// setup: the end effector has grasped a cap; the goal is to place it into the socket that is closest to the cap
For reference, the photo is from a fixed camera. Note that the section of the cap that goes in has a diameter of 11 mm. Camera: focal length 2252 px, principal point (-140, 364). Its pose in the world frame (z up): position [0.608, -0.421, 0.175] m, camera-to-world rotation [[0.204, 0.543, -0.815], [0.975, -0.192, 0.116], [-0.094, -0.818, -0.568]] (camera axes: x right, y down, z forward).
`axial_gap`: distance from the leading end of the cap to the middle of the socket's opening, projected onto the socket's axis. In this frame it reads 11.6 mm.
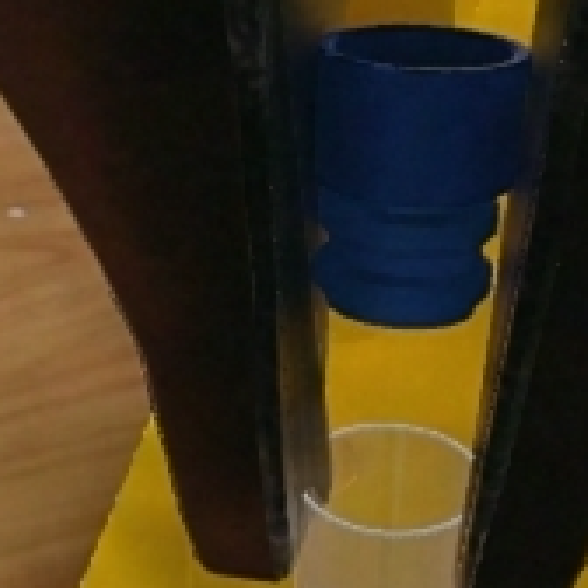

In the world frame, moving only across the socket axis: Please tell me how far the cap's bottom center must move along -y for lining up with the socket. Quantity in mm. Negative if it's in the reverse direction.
1.3
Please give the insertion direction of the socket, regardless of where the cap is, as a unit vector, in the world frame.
[0.00, 0.00, -1.00]
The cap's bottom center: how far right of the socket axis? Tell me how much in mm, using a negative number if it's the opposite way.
0.1
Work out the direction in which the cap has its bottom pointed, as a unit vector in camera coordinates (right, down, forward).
[0.00, 0.93, 0.36]
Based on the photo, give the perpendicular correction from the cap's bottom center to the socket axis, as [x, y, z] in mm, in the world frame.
[2.8, -1.3, 0.0]
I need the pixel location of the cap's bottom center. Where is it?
(400, 304)
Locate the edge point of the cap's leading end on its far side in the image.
(400, 277)
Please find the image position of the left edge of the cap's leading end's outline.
(312, 298)
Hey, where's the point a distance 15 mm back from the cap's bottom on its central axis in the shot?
(420, 73)
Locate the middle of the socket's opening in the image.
(390, 478)
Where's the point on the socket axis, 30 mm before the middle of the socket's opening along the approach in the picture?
(410, 68)
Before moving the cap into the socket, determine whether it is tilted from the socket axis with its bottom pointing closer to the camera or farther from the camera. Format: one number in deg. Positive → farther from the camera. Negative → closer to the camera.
-14
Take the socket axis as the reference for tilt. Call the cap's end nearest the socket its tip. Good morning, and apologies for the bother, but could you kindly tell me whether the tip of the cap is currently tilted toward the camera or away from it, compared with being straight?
Toward
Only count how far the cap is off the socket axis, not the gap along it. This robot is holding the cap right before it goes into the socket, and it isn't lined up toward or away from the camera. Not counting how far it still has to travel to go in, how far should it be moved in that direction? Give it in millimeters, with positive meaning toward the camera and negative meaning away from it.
+3.1 mm
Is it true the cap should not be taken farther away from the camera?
Yes
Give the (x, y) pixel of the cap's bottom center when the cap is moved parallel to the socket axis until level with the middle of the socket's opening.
(392, 449)
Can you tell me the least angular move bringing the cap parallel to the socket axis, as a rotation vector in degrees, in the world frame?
[8, 12, 0]
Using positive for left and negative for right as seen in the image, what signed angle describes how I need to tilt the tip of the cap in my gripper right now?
-2°
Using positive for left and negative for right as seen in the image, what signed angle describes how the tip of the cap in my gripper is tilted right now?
2°
